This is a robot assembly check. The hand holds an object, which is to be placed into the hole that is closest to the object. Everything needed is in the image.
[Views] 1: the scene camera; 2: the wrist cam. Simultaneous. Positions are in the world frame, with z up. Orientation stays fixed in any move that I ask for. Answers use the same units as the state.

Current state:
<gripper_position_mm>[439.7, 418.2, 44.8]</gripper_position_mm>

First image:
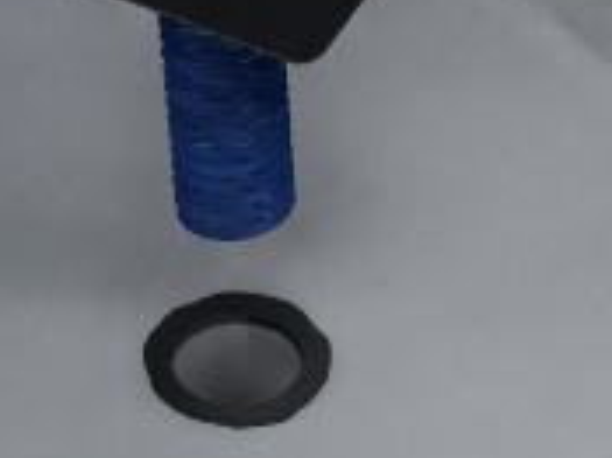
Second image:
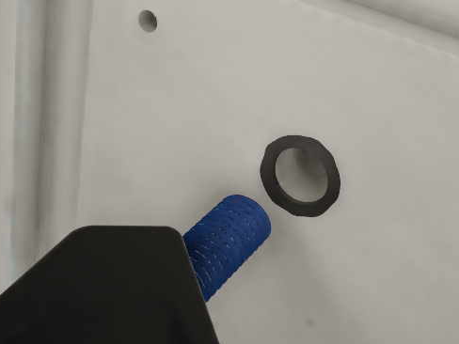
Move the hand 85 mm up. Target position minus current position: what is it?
[0.0, 0.0, 85.0]
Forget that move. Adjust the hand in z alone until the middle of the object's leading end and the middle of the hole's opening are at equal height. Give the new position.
[439.7, 418.2, 34.9]
